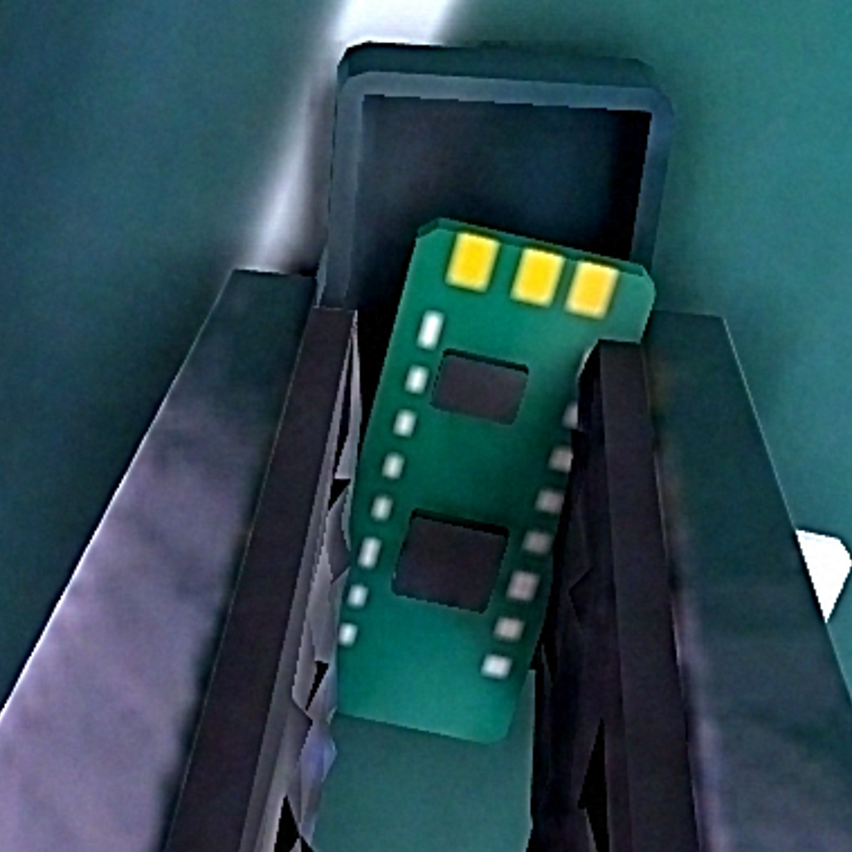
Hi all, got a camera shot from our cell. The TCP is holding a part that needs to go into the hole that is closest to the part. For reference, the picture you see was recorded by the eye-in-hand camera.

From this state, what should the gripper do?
Tilt the part's tail end 8° right, pivoting on its leading end. Move the part 1.2 mm right and 4.4 mm to the near side. Then push it straight in.
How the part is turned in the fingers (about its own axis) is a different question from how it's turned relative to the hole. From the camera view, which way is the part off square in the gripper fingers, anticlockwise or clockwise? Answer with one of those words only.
clockwise
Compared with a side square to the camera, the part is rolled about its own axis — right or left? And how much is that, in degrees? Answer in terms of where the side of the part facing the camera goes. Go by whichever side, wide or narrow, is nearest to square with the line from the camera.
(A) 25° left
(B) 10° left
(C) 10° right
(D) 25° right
C
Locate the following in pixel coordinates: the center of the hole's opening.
(474, 398)
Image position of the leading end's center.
(465, 492)
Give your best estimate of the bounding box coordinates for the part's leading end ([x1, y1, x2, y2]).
[298, 211, 659, 729]
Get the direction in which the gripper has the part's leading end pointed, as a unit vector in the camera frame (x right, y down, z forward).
[0.02, -0.42, 0.91]
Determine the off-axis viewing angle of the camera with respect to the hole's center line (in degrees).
33°
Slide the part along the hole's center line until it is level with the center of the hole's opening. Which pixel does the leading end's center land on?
(463, 476)
